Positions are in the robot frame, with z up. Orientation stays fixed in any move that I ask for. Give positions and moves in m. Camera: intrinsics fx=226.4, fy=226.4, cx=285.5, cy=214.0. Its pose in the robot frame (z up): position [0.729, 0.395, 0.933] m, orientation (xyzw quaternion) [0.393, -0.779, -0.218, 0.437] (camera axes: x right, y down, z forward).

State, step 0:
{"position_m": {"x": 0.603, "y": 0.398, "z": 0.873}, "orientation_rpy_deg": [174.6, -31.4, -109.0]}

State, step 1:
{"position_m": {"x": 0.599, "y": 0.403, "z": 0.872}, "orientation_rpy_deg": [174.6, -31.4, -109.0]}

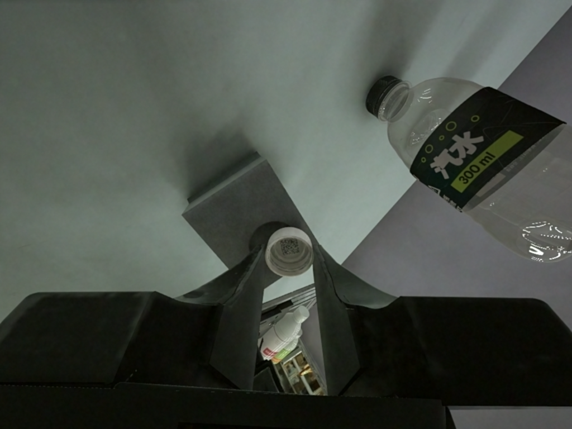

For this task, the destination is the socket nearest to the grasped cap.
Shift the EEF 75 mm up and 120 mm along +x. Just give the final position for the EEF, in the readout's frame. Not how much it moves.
{"x": 0.719, "y": 0.403, "z": 0.947}

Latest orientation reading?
[174.6, -31.4, -109.0]

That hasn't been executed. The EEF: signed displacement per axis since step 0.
{"x": -0.004, "y": 0.005, "z": -0.001}

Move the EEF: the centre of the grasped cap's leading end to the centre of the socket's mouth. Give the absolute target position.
{"x": 0.601, "y": 0.411, "z": 0.865}
